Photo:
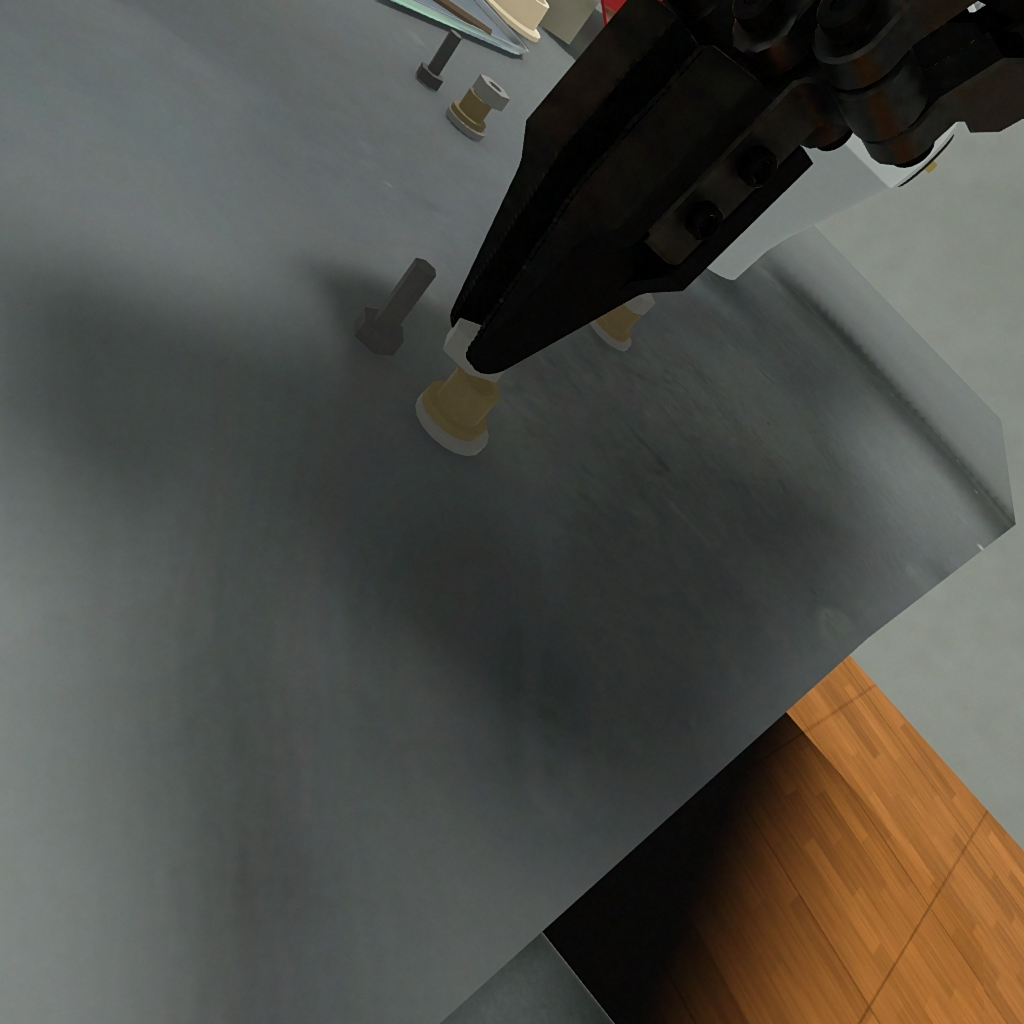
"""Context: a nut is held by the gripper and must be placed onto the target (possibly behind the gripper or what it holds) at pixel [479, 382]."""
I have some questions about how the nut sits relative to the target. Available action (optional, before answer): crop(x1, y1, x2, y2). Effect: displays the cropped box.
crop(380, 300, 520, 440)
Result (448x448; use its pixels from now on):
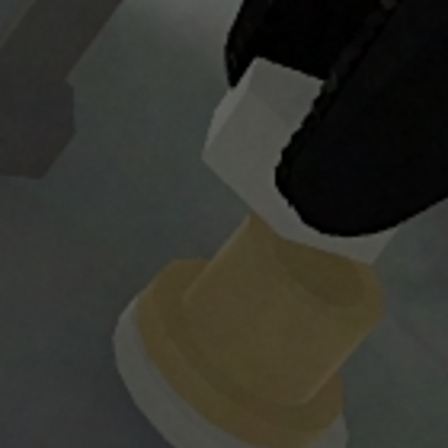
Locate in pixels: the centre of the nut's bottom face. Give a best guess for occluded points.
x=292, y=188
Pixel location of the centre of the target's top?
x=318, y=264
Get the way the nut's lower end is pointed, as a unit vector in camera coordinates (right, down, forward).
[-0.55, 0.67, 0.50]
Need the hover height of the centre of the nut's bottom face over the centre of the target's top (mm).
4.4 mm
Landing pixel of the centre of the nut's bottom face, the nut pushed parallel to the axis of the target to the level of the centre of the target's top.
x=248, y=240
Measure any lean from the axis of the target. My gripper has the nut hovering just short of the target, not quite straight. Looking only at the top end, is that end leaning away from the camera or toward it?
Away from the camera.
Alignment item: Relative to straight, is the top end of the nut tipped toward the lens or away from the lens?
The top end is tipped 3° away from the lens.
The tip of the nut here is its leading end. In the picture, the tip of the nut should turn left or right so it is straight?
left
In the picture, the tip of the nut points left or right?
right
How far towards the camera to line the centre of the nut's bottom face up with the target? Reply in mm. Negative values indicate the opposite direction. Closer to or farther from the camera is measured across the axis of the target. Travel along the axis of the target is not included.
-3.4
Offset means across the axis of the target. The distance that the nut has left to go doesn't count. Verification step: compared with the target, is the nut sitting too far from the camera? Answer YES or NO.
NO
